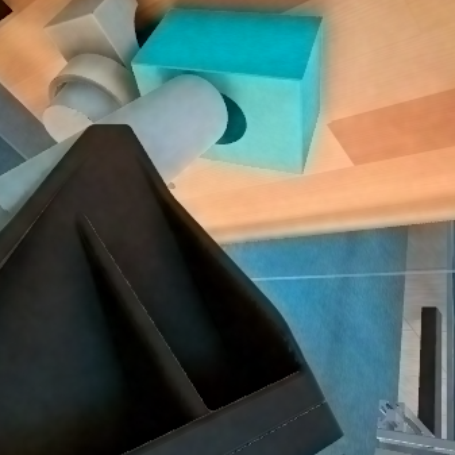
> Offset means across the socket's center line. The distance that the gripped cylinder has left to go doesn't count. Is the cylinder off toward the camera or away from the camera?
toward the camera
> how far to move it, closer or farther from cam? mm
farther, 5.0 mm
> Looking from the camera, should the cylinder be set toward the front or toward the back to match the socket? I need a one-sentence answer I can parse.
It should be set toward the back.
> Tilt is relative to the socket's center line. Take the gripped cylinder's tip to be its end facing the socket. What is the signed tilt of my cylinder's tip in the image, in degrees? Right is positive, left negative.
16°
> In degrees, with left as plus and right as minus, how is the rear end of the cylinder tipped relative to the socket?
+16°
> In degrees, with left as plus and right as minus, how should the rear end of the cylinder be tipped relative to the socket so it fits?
-16°
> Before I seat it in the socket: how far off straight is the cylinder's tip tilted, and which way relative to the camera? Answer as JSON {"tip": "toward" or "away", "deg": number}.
{"tip": "away", "deg": 14}
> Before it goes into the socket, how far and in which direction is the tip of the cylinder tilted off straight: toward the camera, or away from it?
14° away from the camera
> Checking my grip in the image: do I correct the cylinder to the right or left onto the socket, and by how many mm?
Right, 6.9 mm
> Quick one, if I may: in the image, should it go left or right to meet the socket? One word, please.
right
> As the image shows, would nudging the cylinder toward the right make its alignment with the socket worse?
No
